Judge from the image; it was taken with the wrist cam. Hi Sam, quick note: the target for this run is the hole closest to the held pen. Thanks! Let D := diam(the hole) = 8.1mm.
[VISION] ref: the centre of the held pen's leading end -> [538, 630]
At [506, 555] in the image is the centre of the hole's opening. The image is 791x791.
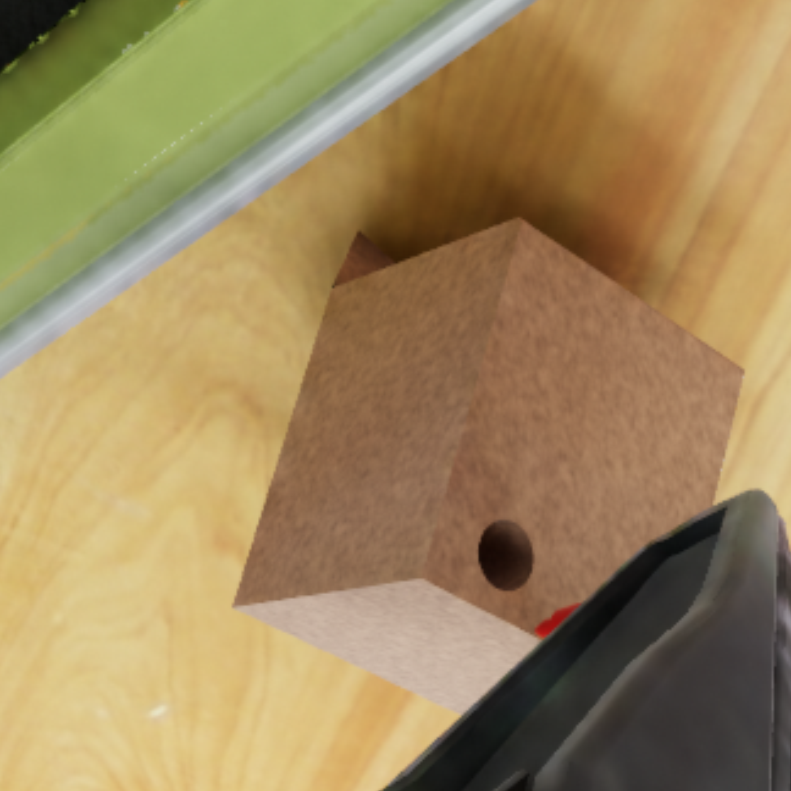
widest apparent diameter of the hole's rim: 72 px
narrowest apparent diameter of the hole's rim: 55 px
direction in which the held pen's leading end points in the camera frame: [-0.54, 0.07, 0.84]
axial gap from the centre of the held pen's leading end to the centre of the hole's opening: 1.9 mm
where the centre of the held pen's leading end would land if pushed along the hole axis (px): [527, 631]

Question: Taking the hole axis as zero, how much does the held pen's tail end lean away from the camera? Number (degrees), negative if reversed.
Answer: -4

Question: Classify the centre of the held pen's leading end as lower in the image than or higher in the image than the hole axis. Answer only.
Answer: lower

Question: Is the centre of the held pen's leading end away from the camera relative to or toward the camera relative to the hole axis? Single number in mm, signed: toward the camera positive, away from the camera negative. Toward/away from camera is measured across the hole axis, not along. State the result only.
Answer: -1.6
